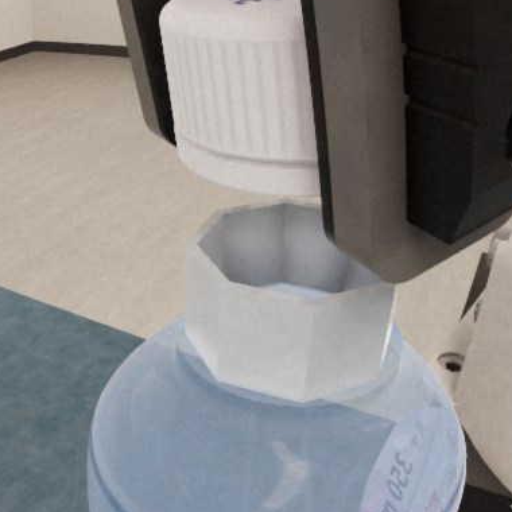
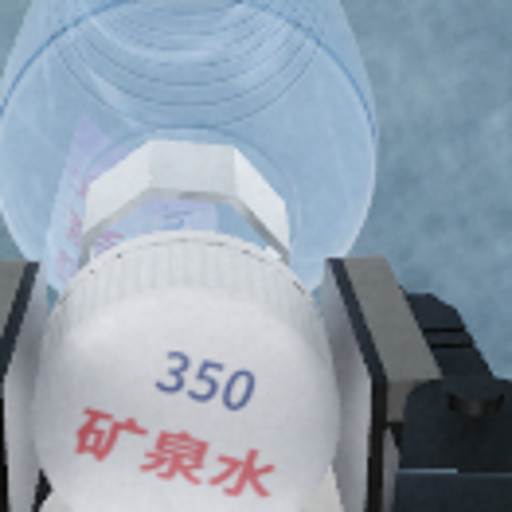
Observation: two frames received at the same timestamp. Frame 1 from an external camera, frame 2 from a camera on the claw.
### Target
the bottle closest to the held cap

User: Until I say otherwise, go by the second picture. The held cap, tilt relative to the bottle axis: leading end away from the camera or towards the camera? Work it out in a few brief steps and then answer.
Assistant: Leading end at (185, 360)
10 mm back along its center line: (186, 401)
If it were straight, that would be at (184, 412)
The difference has a component of 10.1 px towards the camera
At about 7.23 px/mm, that's 10.1 / 7.23 = 1.4 mm
Its tail end leans asin(1.4 / 10) = 8° that way, so its leading end points away from the camera
So: away
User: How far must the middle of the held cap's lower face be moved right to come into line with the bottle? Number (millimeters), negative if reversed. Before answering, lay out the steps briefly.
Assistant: Leading end at (185, 360), bottle at (182, 281)
Gap along the axis ≈ 13.8 mm
Pushed straight on, it lands at (186, 297)
Its miss has a component of 3.8 px right
Scale that way ≈ 8.09 px/mm
Offset = 3.8 / 8.09 = 0.5 mm
So: -0.5
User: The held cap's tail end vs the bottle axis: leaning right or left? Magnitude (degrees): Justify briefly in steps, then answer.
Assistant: Leading end at (185, 360)
10 mm back along its center line: (186, 401)
If it were straight, that would be at (184, 412)
The difference has a component of 1.5 px right
At about 9.23 px/mm, that's 1.5 / 9.23 = 0.2 mm
Its tail end leans asin(0.2 / 10) = 1° that way, so its leading end points left
So: right, 1°
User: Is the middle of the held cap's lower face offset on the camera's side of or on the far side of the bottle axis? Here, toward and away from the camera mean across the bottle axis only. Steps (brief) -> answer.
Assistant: The second picture: leading end at (185, 360), bottle at (182, 281)
The first picture: leading end at (319, 132), bottle at (297, 244)
Let g be the gap along the axis, d the offset away from the second picture's camera, and s the offset to the right in the second picture
s ≈ 0.5 mm
In the second picture it looks 9.2 mm out along the axis: 0.53 g + 0.85 d = 9.2
In the first picture it looks 13.0 mm out along the axis: 0.89 g + 0.28 d + 0.37 s = 13.0
Solving: g = 13.7 mm, d = 2.3 mm
So: far side
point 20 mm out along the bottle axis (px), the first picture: (308, 83)
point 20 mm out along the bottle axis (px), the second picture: (180, 375)
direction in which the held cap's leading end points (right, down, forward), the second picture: [0.02, -0.17, 0.99]
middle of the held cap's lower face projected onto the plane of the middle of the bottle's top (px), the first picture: (311, 238)
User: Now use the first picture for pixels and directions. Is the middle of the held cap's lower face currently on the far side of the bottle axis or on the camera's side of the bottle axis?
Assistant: far side
